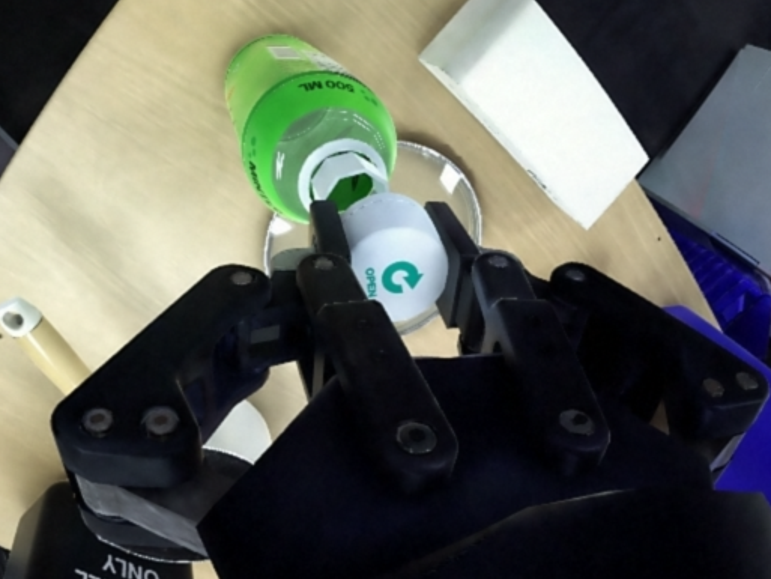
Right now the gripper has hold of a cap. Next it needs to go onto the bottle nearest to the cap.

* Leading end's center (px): (382, 239)
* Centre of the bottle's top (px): (357, 203)
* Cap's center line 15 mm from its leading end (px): (392, 266)
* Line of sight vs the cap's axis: 31°
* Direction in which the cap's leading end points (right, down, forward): [0.00, -0.50, 0.86]
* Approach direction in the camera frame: [-0.13, -0.46, 0.88]
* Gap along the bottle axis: 25.5 mm
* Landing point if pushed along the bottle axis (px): (359, 204)
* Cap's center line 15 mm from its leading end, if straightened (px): (399, 264)

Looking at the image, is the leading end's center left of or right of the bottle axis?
Right

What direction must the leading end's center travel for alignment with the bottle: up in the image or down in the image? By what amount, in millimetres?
0.3 mm up

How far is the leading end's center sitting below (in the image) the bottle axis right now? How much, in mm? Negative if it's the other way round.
0.3

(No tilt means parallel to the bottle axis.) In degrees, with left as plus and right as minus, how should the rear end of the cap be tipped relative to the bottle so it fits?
-7°

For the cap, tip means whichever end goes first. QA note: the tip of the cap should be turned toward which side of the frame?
Left

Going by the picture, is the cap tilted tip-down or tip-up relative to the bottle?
tip-up

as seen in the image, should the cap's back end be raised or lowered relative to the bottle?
it should be raised.
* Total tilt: 8°
